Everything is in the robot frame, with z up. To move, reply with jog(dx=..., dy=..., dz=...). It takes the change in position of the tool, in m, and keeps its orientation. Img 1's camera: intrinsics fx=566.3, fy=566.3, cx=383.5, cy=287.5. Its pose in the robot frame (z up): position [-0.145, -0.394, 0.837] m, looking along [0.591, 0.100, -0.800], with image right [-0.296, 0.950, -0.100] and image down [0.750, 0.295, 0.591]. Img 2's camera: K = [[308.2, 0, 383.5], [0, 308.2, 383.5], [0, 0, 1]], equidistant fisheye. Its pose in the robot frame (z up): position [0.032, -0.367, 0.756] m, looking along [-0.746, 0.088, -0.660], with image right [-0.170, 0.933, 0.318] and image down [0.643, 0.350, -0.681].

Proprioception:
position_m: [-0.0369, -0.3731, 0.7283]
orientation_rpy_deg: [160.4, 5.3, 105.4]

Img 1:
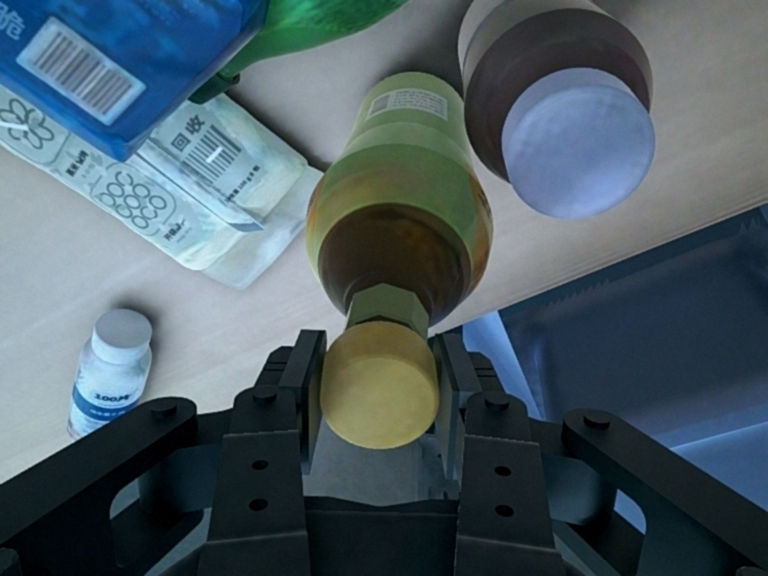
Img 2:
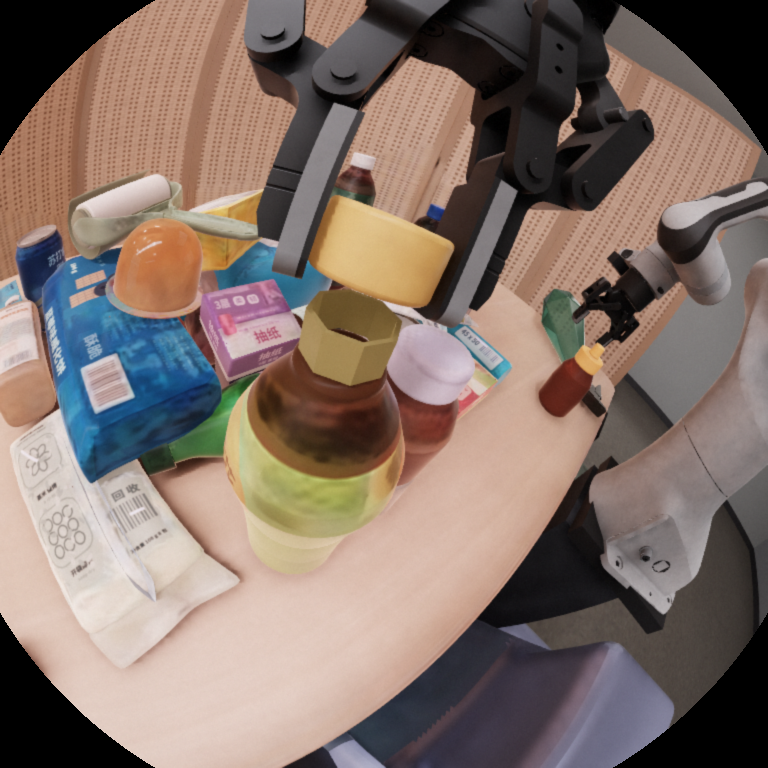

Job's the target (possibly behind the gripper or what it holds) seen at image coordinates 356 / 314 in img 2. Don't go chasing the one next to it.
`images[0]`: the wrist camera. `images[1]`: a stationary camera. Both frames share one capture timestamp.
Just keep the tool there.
jog(dx=0.0000, dy=0.0000, dz=0.0000)
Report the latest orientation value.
[160.4, 5.3, 105.4]
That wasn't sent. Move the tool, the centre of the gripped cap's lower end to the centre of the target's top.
jog(dx=0.0004, dy=0.0001, dz=-0.0100)
